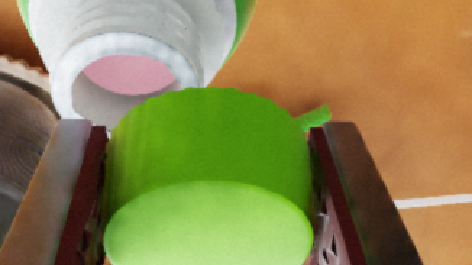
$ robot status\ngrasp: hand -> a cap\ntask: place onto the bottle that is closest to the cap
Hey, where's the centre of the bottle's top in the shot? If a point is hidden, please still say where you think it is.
(125, 93)

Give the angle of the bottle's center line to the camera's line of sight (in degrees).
39°

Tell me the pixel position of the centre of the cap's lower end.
(207, 158)

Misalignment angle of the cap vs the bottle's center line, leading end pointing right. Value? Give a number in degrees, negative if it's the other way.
-1

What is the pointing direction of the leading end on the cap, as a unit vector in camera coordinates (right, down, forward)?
[-0.04, -0.75, 0.66]

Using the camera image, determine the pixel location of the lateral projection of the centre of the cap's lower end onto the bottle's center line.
(118, 158)

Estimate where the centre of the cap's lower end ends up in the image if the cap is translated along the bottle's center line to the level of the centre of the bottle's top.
(207, 94)

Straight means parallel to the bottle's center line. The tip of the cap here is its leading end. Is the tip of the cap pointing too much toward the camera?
Yes

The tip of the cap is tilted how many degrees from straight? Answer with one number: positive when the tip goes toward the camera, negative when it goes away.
+6°

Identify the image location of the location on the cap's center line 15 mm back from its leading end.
(209, 239)

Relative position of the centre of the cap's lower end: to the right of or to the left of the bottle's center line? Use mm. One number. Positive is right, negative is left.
13.7

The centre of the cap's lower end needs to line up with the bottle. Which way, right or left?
Left

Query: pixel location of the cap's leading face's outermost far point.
(201, 217)
